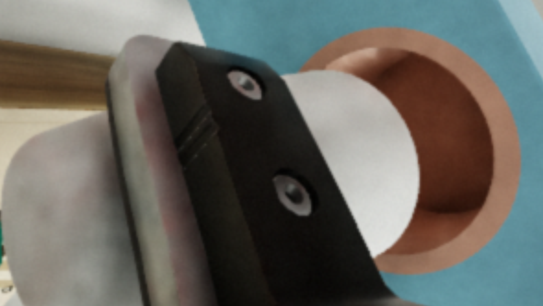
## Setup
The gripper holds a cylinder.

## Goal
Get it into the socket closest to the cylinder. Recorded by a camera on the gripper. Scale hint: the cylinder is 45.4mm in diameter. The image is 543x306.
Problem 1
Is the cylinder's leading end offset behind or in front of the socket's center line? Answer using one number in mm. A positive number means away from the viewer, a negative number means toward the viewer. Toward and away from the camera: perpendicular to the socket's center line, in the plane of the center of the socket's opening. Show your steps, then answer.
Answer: Leading end at (325, 166), socket at (375, 152)
Gap along the axis ≈ 6.2 mm
Pushed straight in, it lands at (338, 161)
Its miss has a component of 38.7 px away from the viewer
Scale that way ≈ 3.77 px/mm
Offset = 38.7 / 3.77 = 10.3 mm
Answer: 10.3

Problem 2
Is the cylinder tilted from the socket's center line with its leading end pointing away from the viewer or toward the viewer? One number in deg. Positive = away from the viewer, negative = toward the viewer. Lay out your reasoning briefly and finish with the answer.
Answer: If it were straight, the cylinder would be seen about 32° from end-on
It's seen about 36° from end-on
Its back end leans 36 - 32 = 4° away from the viewer, so its leading end points toward the viewer
Answer: -4

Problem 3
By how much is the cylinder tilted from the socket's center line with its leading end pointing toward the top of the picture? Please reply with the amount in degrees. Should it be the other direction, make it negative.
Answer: -2
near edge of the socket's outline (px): (485, 116)
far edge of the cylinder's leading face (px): (260, 187)
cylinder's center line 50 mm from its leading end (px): (148, 210)
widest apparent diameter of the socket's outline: 215 px
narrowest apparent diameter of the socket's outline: 196 px
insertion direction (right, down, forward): [0.68, -0.10, 0.72]
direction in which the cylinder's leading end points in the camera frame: [0.74, -0.08, 0.67]
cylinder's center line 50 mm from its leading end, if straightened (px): (162, 218)
